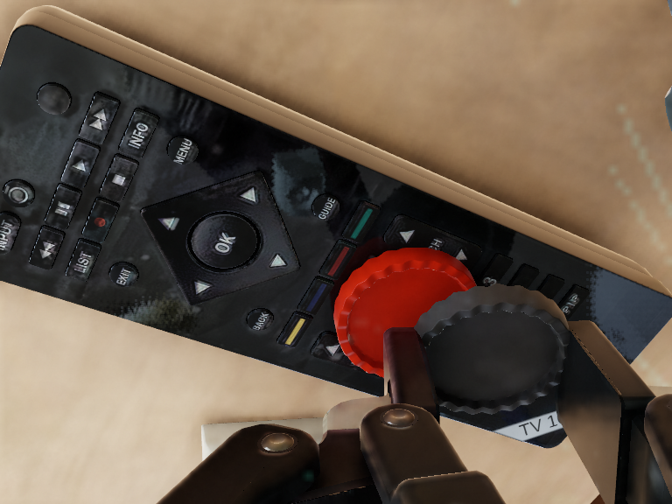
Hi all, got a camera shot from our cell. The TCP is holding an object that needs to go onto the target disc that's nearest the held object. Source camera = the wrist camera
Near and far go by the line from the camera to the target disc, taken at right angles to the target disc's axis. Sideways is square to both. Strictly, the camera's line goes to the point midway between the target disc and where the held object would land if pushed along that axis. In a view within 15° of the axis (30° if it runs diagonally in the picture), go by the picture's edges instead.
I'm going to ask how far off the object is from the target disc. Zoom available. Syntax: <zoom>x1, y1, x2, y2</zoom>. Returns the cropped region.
<zoom>240, 100, 630, 490</zoom>
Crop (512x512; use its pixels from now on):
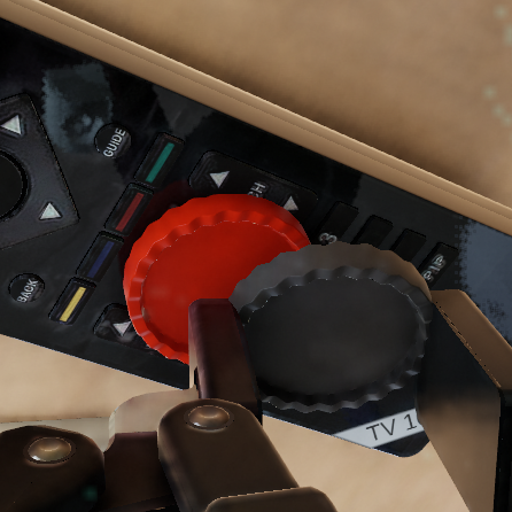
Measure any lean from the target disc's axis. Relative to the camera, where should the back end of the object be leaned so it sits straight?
Toward the camera
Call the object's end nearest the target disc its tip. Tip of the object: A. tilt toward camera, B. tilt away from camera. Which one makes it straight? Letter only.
B
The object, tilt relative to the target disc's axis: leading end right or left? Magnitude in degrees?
right, 9°
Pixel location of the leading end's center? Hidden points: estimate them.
(324, 316)
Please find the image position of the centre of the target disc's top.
(225, 293)
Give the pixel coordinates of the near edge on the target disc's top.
(192, 220)
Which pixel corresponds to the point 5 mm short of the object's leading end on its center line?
(329, 339)
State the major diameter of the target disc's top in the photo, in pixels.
197 px
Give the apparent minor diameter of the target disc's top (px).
149 px
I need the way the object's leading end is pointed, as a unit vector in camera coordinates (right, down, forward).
[-0.02, -0.65, 0.76]
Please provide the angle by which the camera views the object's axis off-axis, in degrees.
48°
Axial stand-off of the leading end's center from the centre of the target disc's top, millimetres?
12 mm
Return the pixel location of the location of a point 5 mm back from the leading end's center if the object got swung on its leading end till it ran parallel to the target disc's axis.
(333, 336)
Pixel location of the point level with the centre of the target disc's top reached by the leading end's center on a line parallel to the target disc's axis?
(302, 268)
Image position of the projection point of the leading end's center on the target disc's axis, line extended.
(242, 342)
